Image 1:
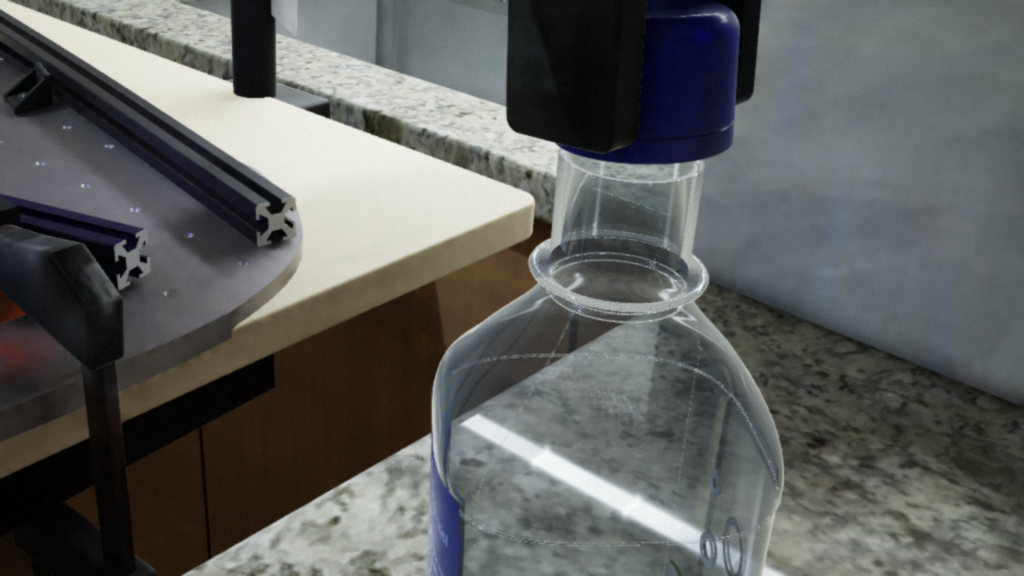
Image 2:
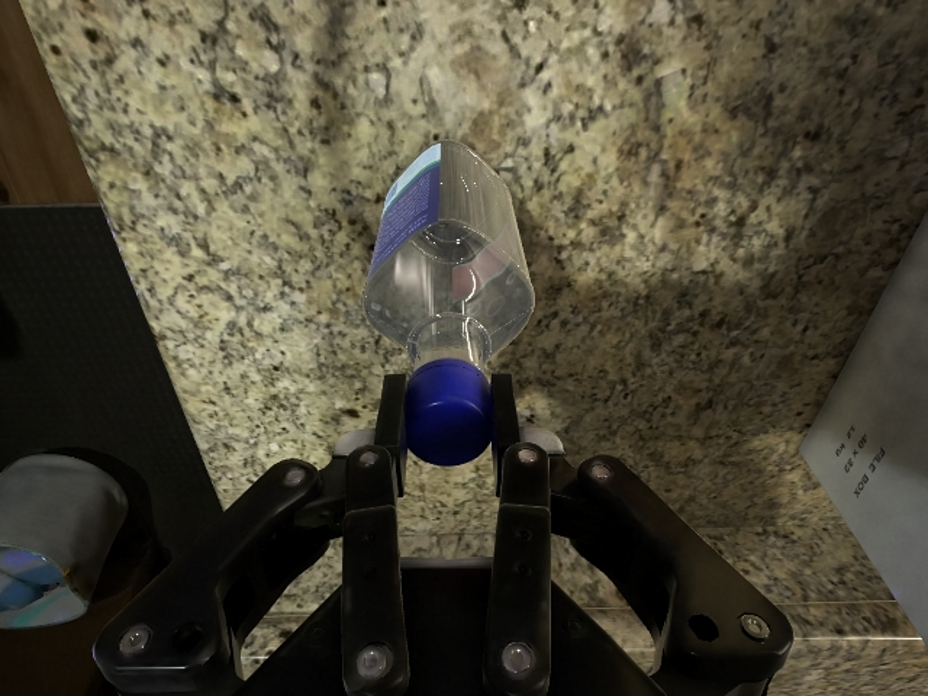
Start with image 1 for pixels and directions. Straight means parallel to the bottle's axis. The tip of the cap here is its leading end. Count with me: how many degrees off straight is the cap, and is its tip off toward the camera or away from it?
2 degrees, toward the camera.
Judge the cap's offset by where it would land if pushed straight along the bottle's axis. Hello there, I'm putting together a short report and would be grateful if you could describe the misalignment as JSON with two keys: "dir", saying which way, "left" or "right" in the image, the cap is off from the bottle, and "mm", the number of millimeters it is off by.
{"dir": "right", "mm": 1.3}
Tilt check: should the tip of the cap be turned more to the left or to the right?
left
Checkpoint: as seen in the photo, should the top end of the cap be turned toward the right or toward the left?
right
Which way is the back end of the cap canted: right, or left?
It's canted left.
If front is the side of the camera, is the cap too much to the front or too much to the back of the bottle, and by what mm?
Too much to the front, 1.4 mm.
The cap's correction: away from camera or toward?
Away from the camera.
